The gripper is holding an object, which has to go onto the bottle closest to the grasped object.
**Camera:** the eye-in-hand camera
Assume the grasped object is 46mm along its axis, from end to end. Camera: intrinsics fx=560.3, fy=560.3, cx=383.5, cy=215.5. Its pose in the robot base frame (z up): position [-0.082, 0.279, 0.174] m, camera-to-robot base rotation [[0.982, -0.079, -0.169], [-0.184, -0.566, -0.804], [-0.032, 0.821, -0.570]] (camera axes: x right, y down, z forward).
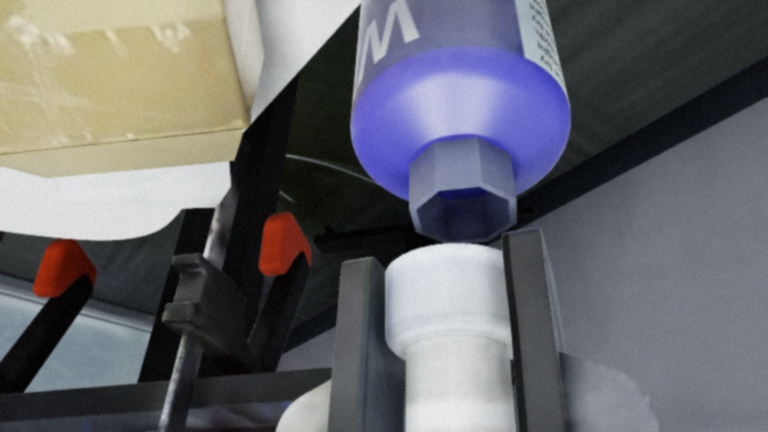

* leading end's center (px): (453, 276)
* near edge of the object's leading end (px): (451, 242)
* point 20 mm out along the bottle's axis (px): (468, 302)
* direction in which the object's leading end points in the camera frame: [0.03, -0.84, 0.54]
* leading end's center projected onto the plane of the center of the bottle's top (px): (451, 231)
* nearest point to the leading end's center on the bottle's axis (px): (466, 262)
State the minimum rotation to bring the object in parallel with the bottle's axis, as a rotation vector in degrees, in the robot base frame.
[-2, 0, 0]
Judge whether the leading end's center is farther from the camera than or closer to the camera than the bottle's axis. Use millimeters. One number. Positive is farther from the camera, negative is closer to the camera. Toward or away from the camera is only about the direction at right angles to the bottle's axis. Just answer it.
5.8
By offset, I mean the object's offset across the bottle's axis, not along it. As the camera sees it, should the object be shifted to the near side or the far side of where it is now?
the near side
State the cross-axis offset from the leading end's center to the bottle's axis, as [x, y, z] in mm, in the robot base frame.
[2.9, 5.7, 0.0]
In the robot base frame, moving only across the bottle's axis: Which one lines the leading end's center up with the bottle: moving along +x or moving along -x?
+x
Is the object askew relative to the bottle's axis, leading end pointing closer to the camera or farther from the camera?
closer
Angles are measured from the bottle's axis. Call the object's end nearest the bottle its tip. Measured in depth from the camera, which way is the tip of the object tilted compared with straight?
Toward the camera
